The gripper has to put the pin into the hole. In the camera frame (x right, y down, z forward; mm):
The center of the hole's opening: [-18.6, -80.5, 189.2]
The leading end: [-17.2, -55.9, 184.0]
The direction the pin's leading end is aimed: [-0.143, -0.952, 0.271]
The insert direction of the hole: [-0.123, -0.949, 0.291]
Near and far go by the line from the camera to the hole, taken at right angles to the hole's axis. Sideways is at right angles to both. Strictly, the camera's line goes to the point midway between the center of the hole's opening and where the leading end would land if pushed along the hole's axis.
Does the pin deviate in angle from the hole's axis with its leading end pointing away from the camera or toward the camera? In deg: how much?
Toward, 1°

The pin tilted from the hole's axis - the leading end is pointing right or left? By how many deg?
Left, 1°

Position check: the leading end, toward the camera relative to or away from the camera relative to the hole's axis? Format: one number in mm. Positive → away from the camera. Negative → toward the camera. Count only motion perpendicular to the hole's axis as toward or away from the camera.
2

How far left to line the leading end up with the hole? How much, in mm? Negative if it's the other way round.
-2
